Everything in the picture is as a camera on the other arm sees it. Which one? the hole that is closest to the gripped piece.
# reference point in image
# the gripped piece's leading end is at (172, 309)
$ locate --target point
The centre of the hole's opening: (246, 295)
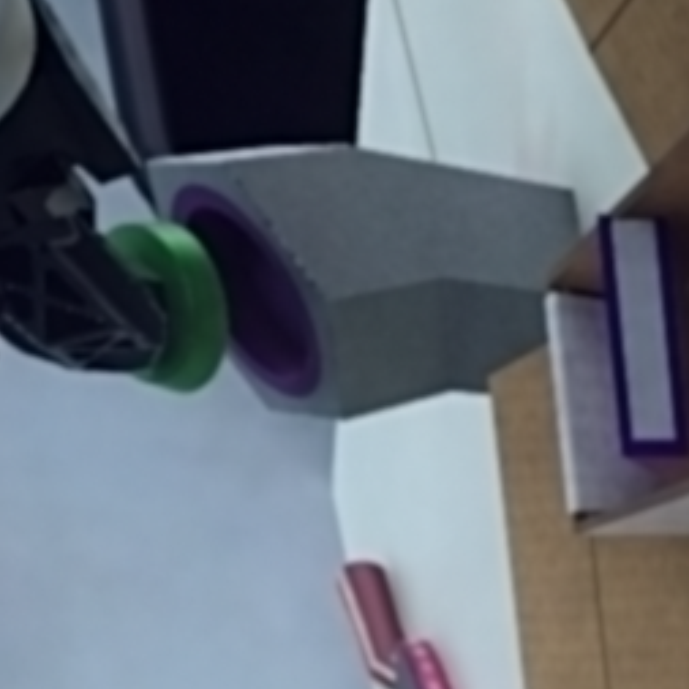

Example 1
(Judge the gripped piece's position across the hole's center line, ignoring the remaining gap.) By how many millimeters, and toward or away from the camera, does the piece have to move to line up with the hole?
2.5 mm toward the camera.

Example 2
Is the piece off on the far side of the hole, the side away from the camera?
Yes

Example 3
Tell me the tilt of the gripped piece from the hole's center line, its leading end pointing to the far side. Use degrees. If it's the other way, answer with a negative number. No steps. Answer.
11

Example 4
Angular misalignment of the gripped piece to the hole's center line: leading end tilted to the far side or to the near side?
Far side

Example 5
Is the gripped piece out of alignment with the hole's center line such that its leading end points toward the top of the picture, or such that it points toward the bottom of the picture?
Down

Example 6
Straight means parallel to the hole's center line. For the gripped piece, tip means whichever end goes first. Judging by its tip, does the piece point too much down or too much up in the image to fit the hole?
down

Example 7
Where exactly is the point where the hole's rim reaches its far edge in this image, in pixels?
(208, 302)

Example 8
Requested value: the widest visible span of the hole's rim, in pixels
196

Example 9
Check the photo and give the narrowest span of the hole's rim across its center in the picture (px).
75

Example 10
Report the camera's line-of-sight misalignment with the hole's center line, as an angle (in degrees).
66

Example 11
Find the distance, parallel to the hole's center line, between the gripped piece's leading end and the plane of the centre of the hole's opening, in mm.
16.7 mm

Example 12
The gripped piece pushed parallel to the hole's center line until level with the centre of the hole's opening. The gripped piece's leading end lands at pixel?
(242, 296)

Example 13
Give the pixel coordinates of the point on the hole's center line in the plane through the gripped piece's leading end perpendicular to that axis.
(177, 308)
